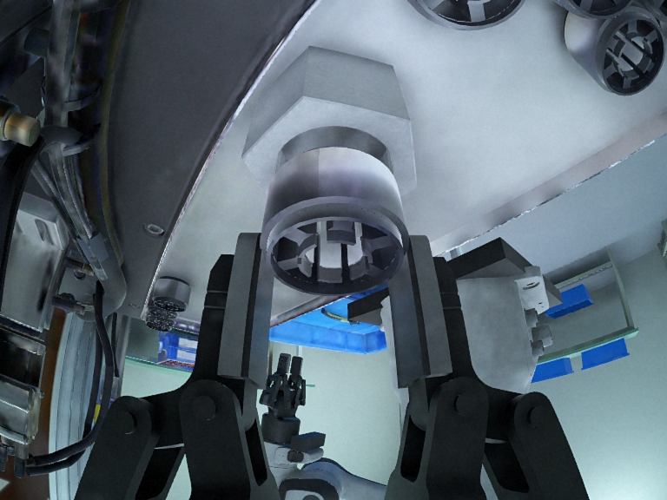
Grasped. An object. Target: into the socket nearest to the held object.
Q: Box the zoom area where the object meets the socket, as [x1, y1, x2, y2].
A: [210, 30, 480, 300]
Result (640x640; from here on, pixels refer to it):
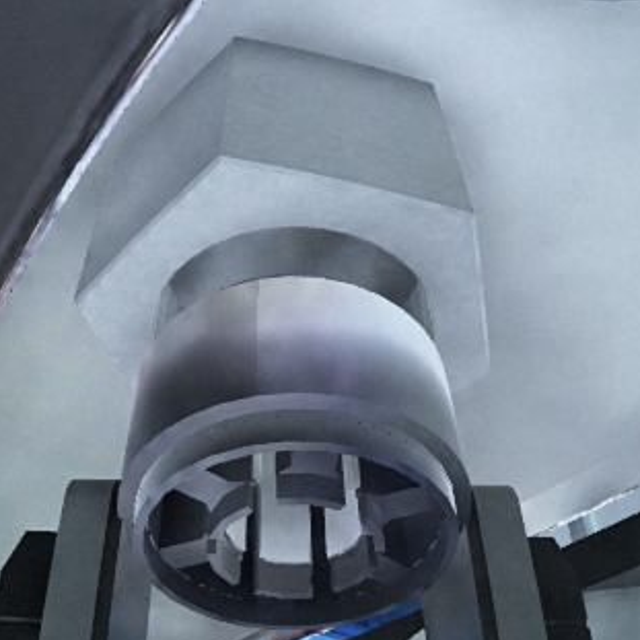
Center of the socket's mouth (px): [293, 337]
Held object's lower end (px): [291, 385]
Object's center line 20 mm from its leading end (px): [295, 520]
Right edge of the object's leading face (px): [425, 384]
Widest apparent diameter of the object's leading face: 268 px
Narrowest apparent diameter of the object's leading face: 198 px
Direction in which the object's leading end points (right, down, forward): [-0.02, -0.80, 0.60]
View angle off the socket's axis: 47°
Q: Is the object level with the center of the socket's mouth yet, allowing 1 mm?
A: No
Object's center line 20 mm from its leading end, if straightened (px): [292, 534]
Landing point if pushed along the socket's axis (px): [291, 315]
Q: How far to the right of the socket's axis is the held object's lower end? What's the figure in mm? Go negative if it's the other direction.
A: -0.3
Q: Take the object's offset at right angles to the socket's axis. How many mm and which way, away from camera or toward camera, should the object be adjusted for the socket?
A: 4.1 mm away from the camera.
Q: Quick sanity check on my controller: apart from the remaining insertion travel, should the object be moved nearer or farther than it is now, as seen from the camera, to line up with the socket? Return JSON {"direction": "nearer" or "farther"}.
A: {"direction": "farther"}
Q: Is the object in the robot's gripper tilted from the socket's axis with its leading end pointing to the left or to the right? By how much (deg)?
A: Left, 1°
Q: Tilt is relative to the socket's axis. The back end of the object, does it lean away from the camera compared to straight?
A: No
